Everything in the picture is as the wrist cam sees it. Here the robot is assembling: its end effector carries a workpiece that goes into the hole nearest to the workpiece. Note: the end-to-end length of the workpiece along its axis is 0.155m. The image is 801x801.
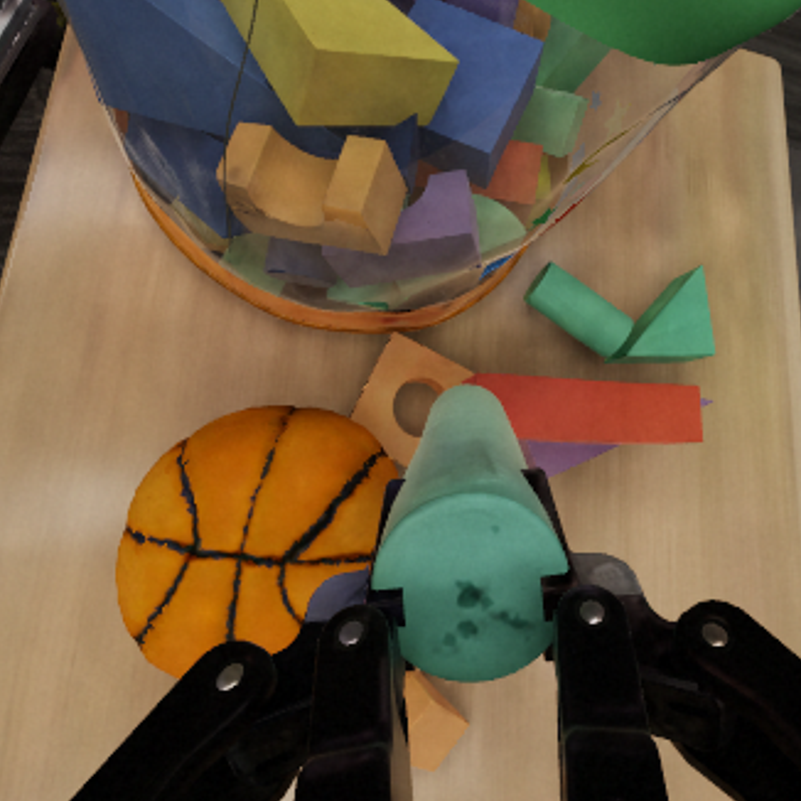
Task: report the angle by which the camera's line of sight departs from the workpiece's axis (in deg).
11 deg

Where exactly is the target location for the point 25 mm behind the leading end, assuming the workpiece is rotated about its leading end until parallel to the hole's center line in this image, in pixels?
(482, 418)

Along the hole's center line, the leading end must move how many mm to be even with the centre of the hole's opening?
Unclear from nearly end-on: about 73 to 109 mm. A look from the side would settle it.

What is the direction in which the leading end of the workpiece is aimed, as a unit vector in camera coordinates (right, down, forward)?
[0.00, -0.07, 1.00]

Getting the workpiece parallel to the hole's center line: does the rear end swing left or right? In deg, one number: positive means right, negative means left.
15

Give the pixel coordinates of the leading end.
(467, 422)

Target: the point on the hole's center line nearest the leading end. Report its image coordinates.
(458, 388)

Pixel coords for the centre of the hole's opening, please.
(421, 406)

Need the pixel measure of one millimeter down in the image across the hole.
1.5

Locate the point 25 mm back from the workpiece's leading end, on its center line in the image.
(467, 433)

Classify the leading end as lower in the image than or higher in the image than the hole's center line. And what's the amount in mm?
Lower, 16 mm

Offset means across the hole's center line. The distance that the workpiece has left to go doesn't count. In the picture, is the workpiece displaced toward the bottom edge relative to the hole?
Yes

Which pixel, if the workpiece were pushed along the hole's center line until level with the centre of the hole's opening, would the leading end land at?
(428, 432)

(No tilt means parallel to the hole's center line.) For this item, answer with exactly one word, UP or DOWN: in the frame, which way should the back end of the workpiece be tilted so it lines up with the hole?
UP

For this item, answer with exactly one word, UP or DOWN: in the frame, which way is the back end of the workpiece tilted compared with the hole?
DOWN
